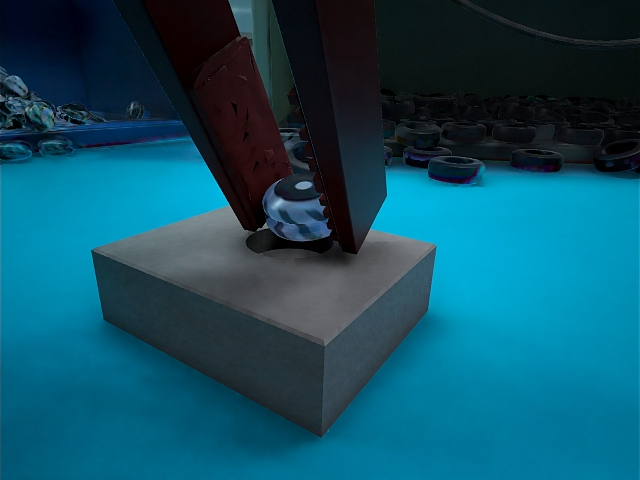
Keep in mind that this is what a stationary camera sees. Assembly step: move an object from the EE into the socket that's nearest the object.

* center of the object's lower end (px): [309, 224]
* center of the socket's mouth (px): [289, 240]
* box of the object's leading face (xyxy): [273, 205, 345, 245]
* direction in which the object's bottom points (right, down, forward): [0.10, 0.82, 0.57]
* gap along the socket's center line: 4.3 mm
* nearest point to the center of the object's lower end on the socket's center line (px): [289, 225]
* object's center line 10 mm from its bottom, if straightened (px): [309, 188]
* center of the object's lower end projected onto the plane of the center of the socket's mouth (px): [308, 238]

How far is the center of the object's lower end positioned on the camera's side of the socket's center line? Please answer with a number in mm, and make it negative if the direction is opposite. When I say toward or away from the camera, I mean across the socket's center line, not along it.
-1.6

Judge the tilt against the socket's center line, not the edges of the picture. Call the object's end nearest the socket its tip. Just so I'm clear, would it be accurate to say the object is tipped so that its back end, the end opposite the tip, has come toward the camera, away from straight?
Yes

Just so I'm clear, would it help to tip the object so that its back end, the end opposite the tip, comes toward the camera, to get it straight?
No

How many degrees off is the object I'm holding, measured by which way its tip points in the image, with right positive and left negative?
8°

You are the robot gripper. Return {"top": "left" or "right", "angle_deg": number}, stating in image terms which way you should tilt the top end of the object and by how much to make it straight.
{"top": "right", "angle_deg": 8}
